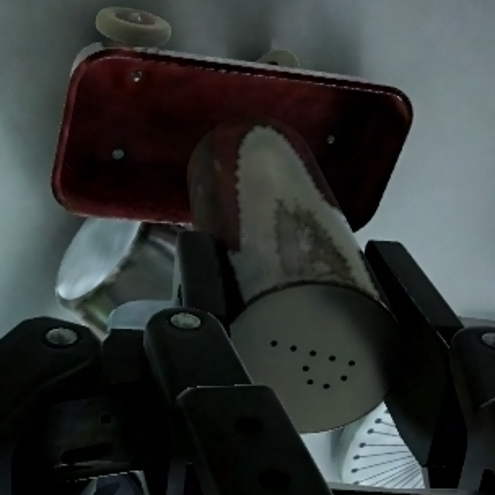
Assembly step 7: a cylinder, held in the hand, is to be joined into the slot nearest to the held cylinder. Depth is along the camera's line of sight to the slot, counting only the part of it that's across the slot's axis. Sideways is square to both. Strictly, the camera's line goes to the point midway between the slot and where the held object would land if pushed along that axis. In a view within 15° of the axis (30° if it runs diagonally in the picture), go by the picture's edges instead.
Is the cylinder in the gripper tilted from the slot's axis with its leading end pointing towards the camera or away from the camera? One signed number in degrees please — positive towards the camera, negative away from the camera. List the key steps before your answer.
Leading end at (249, 174)
50 mm back along its center line: (280, 271)
If it were straight, that would be at (328, 284)
The difference has a component of 33.5 px towards the camera
At about 3.65 px/mm, that's 33.5 / 3.65 = 9.2 mm
Its back end leans asin(9.2 / 50) = 11° that way, so its leading end points away from the camera
Answer: -11
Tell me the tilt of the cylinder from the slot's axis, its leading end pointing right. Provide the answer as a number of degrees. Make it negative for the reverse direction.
7
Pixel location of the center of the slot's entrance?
(236, 153)
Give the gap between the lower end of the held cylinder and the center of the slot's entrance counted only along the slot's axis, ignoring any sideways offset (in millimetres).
12.3
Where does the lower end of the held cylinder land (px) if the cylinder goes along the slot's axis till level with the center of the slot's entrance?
(234, 153)
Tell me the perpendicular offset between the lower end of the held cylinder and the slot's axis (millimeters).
0.4
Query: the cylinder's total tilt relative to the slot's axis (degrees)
13
